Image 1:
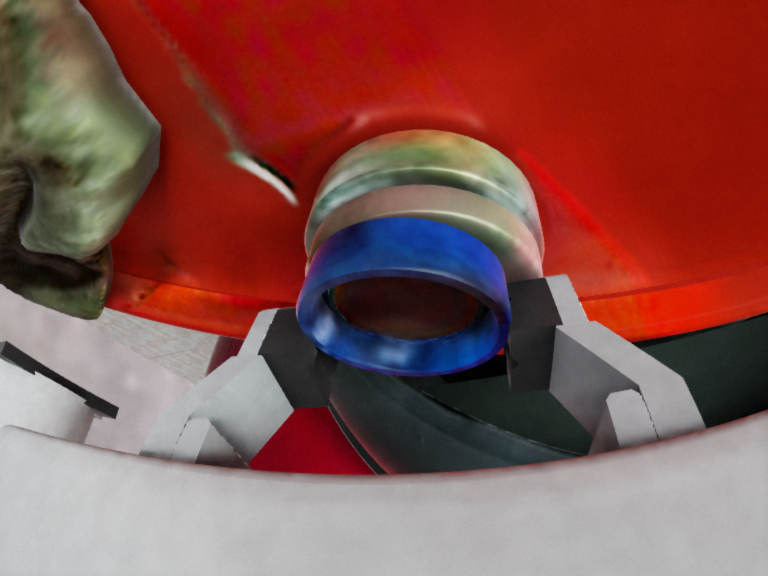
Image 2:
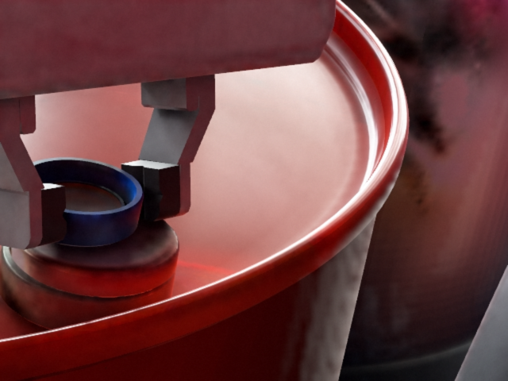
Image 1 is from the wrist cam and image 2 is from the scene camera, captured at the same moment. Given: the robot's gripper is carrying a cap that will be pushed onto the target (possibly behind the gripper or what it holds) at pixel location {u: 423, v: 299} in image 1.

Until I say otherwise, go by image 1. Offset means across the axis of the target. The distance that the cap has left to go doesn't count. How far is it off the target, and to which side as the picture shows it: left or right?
3.6 mm to the left
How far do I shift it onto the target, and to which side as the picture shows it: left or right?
3.6 mm to the right
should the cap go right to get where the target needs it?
yes
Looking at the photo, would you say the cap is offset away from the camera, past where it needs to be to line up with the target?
No
